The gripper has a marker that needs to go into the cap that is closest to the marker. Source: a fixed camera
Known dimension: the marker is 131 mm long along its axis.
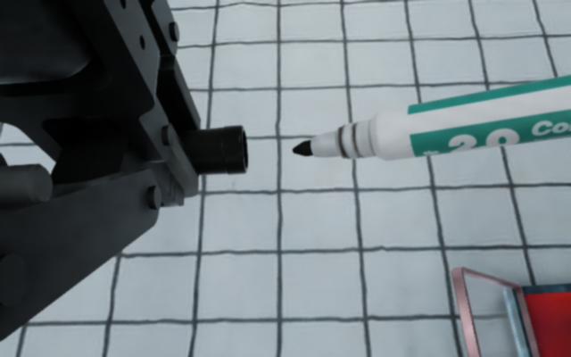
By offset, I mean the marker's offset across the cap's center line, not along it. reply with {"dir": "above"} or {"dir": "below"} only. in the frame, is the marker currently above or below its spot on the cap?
{"dir": "below"}
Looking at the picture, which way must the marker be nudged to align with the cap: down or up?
Up
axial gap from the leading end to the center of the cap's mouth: 15.8 mm
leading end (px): (293, 150)
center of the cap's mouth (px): (245, 149)
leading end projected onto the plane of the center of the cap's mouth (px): (247, 153)
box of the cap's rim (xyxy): [242, 130, 247, 168]
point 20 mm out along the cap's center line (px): (305, 145)
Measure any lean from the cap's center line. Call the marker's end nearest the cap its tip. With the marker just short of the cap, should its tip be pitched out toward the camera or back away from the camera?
Out toward the camera
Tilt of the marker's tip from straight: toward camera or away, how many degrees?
Away, 24°
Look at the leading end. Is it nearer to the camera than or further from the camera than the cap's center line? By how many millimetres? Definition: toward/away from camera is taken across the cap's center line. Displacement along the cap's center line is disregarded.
Unclear from this view: somewhere between 0.0 mm and 13.0 mm further. I'd look again from closer, or from another side.
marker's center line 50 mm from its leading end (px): (444, 126)
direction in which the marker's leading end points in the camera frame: [-0.90, 0.12, 0.43]
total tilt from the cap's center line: 24 degrees
